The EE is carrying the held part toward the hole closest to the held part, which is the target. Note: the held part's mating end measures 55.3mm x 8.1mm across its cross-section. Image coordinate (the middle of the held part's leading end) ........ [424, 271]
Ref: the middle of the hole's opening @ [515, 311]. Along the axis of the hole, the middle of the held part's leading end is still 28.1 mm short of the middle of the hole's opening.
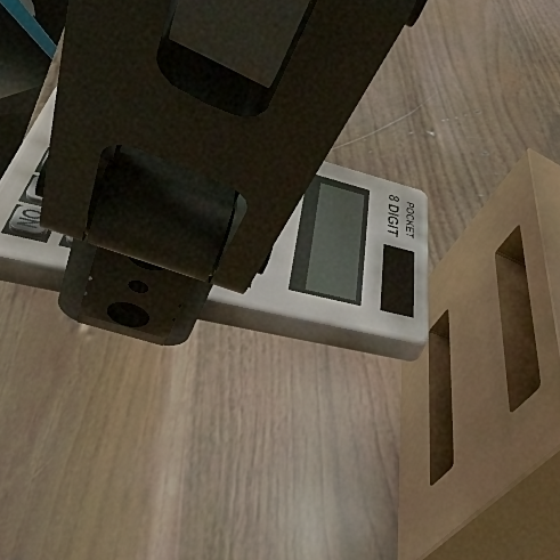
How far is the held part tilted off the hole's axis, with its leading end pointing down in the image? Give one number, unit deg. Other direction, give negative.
-8
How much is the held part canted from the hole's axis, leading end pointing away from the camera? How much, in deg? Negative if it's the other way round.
-7
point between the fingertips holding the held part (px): [164, 208]
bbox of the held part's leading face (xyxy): [419, 191, 429, 364]
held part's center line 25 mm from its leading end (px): [323, 244]
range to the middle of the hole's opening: 19.2 cm
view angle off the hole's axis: 63 degrees
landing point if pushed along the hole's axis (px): [516, 309]
